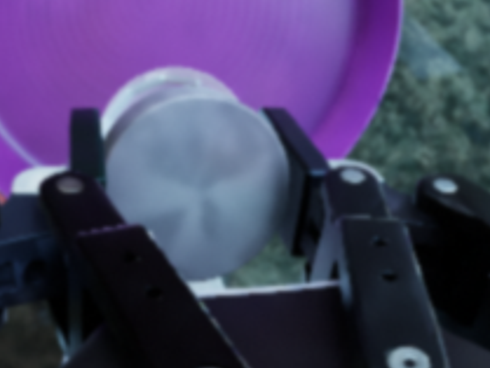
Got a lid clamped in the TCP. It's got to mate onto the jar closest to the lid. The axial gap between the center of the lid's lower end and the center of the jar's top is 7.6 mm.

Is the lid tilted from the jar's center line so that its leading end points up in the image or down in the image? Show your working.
Leading end at (185, 175)
10 mm back along its center line: (193, 186)
If it were straight, that would be at (182, 178)
The difference has a component of 7.8 px down in the image
At about 4.47 px/mm, that's 7.8 / 4.47 = 1.7 mm
Its tail end leans asin(1.7 / 10) = 10° that way, so its leading end points up in the image
=> Up
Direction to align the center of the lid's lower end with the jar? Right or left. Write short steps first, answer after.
Leading end at (185, 175), jar at (169, 148)
Gap along the axis ≈ 7.6 mm
Pushed straight on, it lands at (187, 173)
Its miss has a component of 18.3 px right
Scale that way ≈ 4.01 px/mm
Offset = 18.3 / 4.01 = 4.6 mm
=> Left
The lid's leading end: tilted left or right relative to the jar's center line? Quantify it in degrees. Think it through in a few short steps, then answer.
Leading end at (185, 175)
10 mm back along its center line: (193, 186)
If it were straight, that would be at (182, 178)
The difference has a component of 10.7 px right
At about 4.48 px/mm, that's 10.7 / 4.48 = 2.4 mm
Its tail end leans asin(2.4 / 10) = 14° that way, so its leading end points left
=> 14° left
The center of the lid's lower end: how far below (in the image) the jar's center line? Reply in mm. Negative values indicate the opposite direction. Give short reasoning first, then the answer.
Leading end at (185, 175), jar at (169, 148)
Gap along the axis ≈ 7.6 mm
Pushed straight on, it lands at (187, 173)
Its miss has a component of 24.8 px down in the image
Scale that way ≈ 4.02 px/mm
Offset = 24.8 / 4.02 = 6.2 mm
=> 6.2
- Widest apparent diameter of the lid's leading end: 180 px
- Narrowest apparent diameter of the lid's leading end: 169 px
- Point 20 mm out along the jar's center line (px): (160, 151)
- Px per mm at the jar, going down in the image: 4.0
